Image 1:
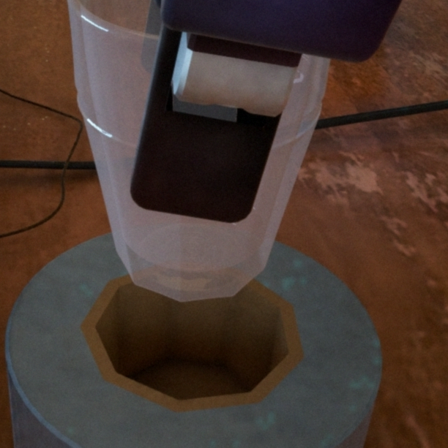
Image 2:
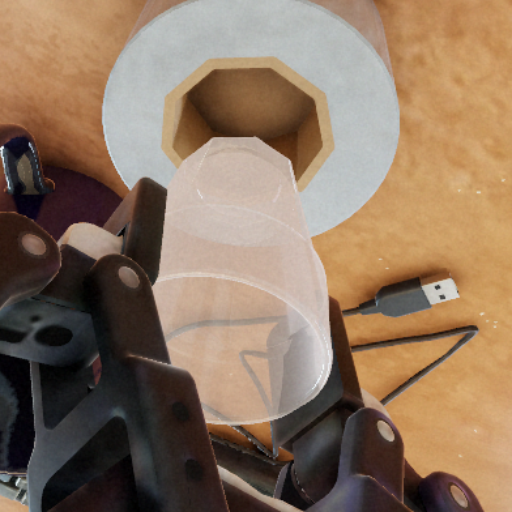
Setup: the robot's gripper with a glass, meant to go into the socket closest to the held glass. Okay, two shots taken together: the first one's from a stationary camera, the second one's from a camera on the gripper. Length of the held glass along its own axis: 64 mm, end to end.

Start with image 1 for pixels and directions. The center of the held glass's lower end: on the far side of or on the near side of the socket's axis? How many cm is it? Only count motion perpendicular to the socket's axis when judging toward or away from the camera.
Near side, 0.11 cm

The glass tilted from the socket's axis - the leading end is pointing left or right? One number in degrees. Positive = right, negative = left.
1

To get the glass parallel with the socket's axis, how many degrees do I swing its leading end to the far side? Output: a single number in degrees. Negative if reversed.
-1

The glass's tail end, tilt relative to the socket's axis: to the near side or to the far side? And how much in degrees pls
Near side, 1 deg

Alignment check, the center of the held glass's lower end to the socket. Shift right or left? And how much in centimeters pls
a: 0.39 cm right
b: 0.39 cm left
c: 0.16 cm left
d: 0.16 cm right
d

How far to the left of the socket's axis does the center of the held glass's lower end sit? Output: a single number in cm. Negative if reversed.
0.16
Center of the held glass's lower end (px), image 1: (191, 255)
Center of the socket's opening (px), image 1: (192, 328)
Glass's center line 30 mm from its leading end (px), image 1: (196, 143)
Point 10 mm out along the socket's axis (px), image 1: (195, 297)
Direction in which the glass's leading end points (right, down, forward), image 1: [0.00, 0.81, 0.58]
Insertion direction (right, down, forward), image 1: [-0.02, 0.82, 0.57]
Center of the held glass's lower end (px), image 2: (237, 182)
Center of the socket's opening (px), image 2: (245, 135)
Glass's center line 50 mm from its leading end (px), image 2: (219, 310)
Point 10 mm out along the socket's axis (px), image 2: (242, 152)
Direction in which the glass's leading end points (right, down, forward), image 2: [0.17, -0.62, 0.77]
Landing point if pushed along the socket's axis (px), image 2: (244, 140)
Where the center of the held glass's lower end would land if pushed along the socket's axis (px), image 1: (185, 330)
